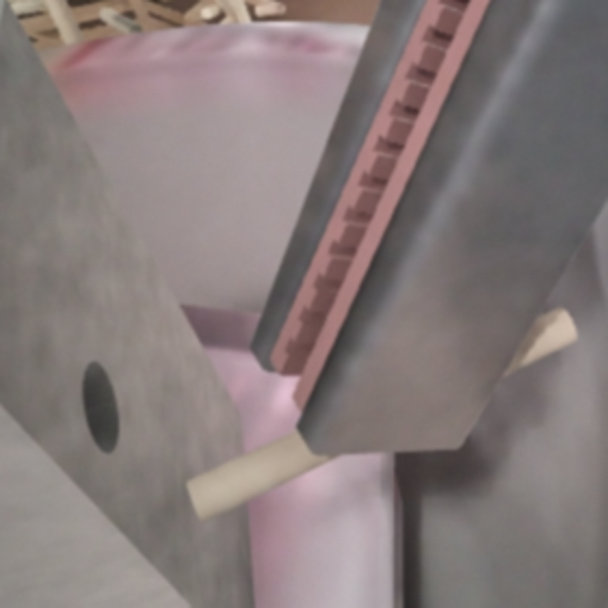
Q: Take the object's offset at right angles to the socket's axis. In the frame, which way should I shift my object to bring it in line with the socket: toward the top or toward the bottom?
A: top

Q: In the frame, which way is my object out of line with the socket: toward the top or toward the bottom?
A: bottom

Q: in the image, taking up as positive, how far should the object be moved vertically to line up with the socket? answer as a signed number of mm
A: +12.5 mm

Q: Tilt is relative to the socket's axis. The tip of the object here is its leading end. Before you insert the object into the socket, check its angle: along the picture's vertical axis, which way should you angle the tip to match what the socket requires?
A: Up

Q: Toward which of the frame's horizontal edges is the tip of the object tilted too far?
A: Toward the bottom edge

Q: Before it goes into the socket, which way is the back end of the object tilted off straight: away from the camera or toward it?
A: The back end is tilted 10.2° away from the camera.
